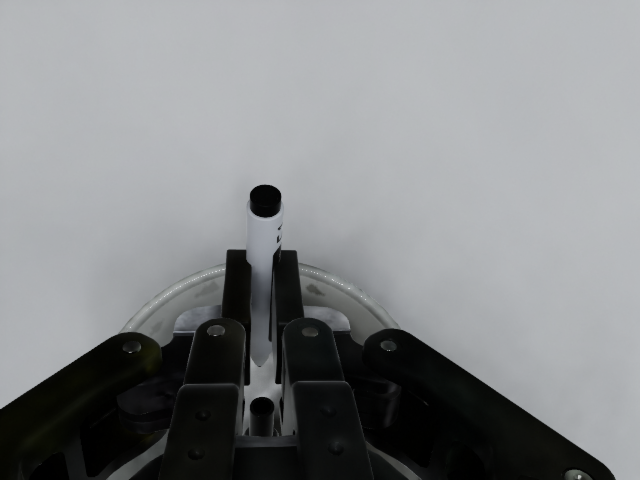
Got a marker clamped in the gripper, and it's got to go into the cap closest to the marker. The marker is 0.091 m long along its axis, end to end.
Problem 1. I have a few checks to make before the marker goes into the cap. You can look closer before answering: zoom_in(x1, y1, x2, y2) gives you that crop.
zoom_in(130, 240, 340, 450)
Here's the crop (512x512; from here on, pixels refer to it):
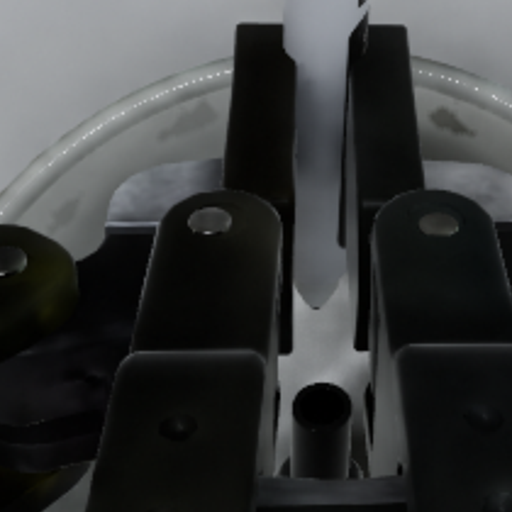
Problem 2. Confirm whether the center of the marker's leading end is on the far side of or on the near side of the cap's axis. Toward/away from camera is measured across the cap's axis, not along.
Near side
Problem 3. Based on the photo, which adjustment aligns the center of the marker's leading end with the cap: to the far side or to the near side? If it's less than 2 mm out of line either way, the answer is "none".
Far side
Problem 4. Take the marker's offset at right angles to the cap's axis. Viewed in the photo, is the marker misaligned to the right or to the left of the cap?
Left
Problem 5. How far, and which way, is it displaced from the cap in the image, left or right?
2 mm left
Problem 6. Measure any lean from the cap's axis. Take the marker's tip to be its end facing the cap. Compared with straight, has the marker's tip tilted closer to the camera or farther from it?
Farther from the camera.
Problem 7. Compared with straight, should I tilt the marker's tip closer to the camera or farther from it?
Closer to the camera.
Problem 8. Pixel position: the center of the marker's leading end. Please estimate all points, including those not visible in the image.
(315, 308)
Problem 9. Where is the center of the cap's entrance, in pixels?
(322, 406)
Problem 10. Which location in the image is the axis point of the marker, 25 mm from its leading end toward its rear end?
(318, 221)
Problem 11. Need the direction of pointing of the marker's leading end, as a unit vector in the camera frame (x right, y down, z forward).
[-0.09, 0.64, 0.76]
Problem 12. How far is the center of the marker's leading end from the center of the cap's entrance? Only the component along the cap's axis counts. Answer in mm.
31 mm
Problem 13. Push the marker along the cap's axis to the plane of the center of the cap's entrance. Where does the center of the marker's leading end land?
(311, 431)
